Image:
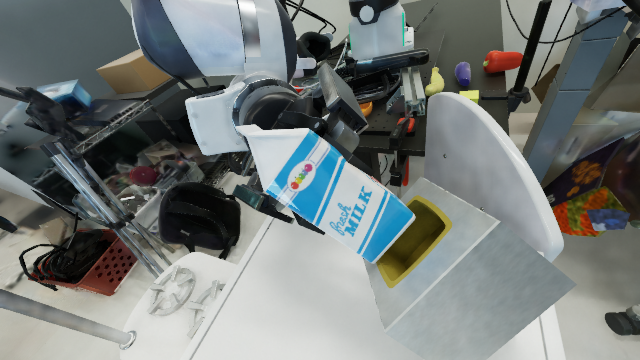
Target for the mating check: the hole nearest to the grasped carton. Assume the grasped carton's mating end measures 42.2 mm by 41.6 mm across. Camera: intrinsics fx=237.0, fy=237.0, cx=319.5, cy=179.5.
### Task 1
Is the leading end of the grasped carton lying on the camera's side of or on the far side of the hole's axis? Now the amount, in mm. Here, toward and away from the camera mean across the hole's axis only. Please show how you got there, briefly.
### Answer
Leading end at (385, 227), hole at (404, 236)
Gap along the axis ≈ 2.4 mm
Pushed straight in, it lands at (388, 229)
Its miss has a component of 17.2 px away from the camera
Scale that way ≈ 0.86 px/mm
Offset = 17.2 / 0.86 = 20.0 mm
Final answer: 20.0 mm to the far side

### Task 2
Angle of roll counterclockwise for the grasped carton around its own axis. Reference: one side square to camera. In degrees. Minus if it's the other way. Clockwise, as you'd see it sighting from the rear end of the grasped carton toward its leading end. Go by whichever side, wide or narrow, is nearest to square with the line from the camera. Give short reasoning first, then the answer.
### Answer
Across its leading end, its midline runs from (366, 248) to (404, 205)
Square to the camera, that would run from (367, 251) to (402, 203)
So it's rolled about 10° clockwise
Final answer: -10

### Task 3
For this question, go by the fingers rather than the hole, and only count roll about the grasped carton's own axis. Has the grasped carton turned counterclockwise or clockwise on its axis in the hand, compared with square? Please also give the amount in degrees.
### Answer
1 deg clockwise

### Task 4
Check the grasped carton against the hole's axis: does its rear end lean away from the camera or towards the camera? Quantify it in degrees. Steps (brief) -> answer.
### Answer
If it were straight, the grasped carton would be seen about 63° from end-on
It's seen about 60° from end-on
Its rear end leans 63 - 60 = 3° towards the camera, so its leading end points away from the camera
Final answer: 3 deg towards

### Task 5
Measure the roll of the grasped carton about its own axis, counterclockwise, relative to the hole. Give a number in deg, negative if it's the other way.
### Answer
2
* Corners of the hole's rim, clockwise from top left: (415, 196), (451, 225), (390, 287), (372, 243)
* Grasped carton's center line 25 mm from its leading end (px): (355, 205)
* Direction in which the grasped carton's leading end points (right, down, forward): [0.79, 0.58, 0.19]
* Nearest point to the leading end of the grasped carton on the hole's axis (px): (401, 233)
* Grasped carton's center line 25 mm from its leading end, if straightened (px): (355, 205)
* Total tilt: 3 deg
